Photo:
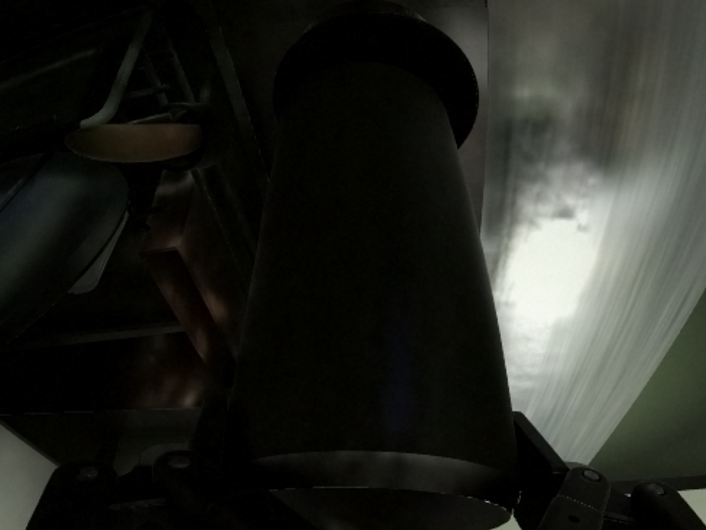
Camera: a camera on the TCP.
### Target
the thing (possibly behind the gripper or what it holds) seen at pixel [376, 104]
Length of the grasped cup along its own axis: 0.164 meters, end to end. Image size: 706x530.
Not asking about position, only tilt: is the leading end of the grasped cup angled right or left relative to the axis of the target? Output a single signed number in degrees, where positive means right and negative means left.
+1
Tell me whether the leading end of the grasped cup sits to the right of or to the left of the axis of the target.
left
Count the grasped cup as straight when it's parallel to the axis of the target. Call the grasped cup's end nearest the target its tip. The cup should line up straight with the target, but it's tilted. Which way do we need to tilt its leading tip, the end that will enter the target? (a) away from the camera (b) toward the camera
a
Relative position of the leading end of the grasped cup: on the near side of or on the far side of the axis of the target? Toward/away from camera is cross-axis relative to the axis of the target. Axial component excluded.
far side
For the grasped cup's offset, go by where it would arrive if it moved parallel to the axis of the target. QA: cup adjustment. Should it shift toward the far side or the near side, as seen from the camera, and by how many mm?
Near side, 10.2 mm
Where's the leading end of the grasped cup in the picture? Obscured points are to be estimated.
(364, 130)
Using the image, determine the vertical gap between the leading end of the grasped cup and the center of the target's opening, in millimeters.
4.0
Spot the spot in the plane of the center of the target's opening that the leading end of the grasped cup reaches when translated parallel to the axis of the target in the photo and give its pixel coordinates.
(364, 125)
